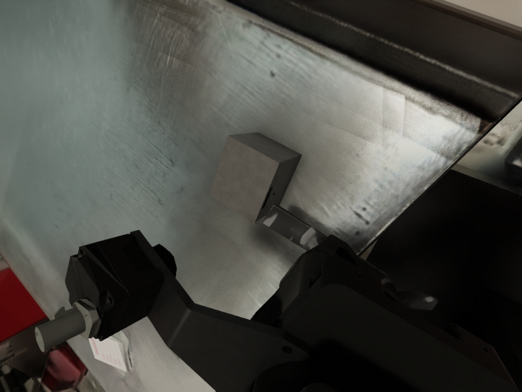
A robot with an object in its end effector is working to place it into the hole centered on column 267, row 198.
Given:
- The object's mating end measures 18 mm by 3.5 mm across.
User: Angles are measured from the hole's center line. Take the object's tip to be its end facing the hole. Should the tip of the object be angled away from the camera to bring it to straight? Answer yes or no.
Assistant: yes
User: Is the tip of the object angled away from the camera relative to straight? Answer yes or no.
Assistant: no
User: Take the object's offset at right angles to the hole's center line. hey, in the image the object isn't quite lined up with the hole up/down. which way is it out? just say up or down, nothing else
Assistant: down
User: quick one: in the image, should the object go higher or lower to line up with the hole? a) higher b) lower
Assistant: a
